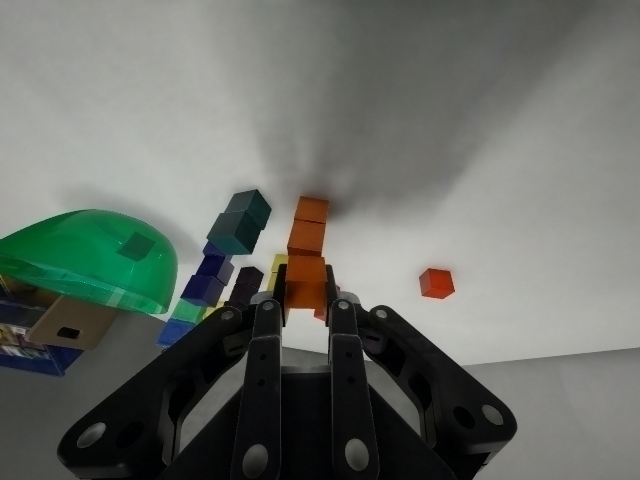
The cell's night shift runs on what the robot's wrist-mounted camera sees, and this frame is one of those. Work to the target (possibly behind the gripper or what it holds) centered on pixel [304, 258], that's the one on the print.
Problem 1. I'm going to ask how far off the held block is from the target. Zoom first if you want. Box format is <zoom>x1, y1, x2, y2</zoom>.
<zoom>260, 220, 360, 320</zoom>
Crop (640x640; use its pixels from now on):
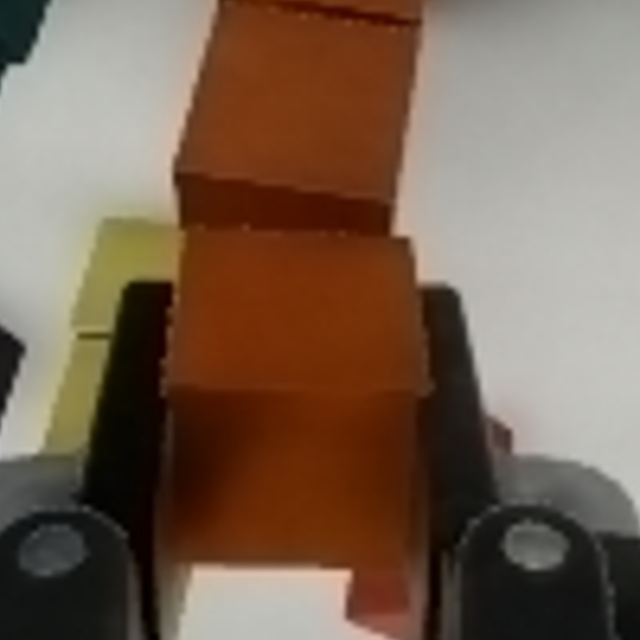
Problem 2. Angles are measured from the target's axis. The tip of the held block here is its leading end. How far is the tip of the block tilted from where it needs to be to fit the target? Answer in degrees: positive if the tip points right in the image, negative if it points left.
-6.7°
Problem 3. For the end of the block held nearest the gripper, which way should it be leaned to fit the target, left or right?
left
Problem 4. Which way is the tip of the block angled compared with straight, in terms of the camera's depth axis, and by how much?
Away from the camera, 24.4°
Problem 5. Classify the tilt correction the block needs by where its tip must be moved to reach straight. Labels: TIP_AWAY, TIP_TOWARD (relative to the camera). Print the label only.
TIP_TOWARD
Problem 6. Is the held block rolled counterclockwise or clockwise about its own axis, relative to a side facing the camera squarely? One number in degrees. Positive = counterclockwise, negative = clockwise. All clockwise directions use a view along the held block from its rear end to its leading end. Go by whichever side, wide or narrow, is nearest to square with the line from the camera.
-2.7
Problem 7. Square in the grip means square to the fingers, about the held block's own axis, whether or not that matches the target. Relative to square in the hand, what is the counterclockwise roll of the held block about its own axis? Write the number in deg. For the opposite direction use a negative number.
-1.8
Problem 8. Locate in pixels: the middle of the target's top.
[282, 244]
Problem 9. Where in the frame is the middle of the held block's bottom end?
[293, 317]
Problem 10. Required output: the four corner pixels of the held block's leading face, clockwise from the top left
[181, 223], [414, 233], [393, 401], [180, 395]
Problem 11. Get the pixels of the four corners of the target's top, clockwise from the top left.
[167, 169], [396, 203], [383, 309], [184, 279]
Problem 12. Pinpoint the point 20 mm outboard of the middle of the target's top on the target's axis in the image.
[250, 399]
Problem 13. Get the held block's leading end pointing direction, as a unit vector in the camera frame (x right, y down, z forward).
[-0.05, -0.53, 0.85]
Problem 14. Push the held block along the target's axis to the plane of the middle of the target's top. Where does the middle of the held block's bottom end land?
[306, 247]
